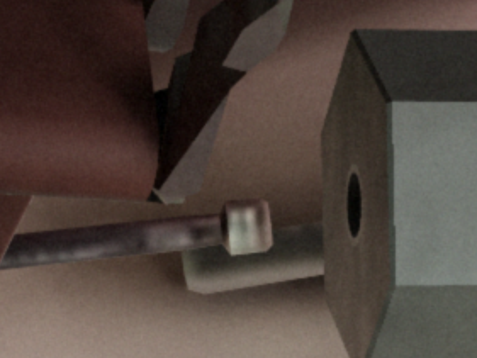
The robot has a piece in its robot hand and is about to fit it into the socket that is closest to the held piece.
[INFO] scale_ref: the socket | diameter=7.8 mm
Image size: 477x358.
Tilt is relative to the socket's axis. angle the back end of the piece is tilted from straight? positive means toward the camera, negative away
-9.4°
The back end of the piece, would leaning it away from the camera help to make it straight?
No
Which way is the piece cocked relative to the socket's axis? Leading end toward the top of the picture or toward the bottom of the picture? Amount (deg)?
Up, 6.0°
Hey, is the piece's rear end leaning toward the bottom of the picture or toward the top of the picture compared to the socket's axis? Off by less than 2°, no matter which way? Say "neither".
Down
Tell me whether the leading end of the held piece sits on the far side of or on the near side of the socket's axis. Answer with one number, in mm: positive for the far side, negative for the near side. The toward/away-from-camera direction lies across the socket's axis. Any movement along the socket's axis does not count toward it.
-2
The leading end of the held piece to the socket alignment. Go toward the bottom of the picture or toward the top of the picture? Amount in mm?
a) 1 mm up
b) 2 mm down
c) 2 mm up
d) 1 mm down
c
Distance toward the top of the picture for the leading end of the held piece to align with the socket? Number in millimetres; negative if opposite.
2
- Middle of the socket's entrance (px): [354, 205]
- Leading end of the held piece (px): [270, 223]
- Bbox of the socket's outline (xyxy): [347, 172, 361, 237]
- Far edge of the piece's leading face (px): [269, 222]
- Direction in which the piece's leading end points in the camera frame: [0.99, -0.11, 0.09]
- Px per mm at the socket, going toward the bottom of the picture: 8.4
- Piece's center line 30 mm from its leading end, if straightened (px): [14, 224]
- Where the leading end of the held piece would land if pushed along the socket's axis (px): [357, 223]
